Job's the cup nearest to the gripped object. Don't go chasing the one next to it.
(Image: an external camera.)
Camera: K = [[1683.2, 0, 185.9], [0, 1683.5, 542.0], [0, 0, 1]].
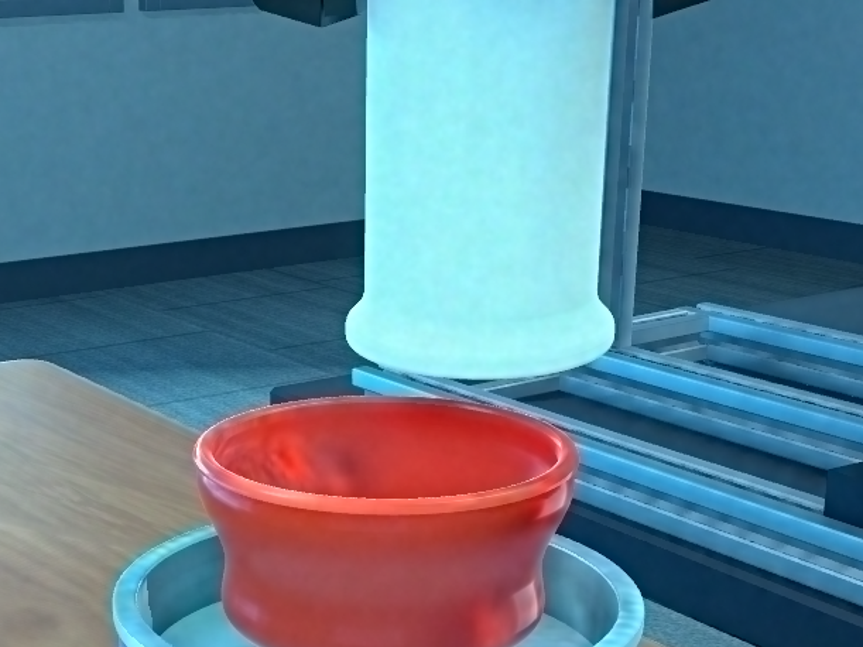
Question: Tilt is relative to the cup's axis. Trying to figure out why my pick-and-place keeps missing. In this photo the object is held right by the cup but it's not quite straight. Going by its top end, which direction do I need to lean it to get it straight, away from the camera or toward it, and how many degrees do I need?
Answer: Away from the camera, 4°

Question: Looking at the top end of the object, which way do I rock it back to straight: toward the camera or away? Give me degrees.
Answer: Away from the camera, 4°

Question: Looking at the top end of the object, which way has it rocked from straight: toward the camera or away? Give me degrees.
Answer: Toward the camera, 4°

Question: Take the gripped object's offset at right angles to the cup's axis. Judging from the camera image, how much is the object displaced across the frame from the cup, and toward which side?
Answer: 10.6 mm toward the right

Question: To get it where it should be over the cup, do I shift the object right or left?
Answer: left

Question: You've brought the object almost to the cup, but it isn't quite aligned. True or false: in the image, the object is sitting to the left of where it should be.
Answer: False

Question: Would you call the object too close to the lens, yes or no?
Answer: Yes

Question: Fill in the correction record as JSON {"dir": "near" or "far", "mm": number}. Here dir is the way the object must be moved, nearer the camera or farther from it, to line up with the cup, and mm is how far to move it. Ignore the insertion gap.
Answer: {"dir": "far", "mm": 16.2}
